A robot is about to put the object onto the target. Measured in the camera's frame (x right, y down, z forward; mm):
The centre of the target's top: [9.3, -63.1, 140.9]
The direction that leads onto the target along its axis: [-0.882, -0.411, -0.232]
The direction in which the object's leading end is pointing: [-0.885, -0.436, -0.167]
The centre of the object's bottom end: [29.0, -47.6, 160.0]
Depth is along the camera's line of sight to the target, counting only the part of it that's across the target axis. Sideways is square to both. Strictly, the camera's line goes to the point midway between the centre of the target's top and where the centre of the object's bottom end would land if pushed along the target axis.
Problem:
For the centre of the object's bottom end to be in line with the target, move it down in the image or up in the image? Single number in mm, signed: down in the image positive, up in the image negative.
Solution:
-10

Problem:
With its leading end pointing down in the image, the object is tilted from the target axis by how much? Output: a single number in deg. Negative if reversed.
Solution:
0

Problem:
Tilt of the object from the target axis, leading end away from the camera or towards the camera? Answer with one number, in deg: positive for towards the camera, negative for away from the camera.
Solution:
-4

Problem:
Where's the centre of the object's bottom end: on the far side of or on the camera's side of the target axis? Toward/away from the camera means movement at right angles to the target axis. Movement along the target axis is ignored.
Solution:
far side
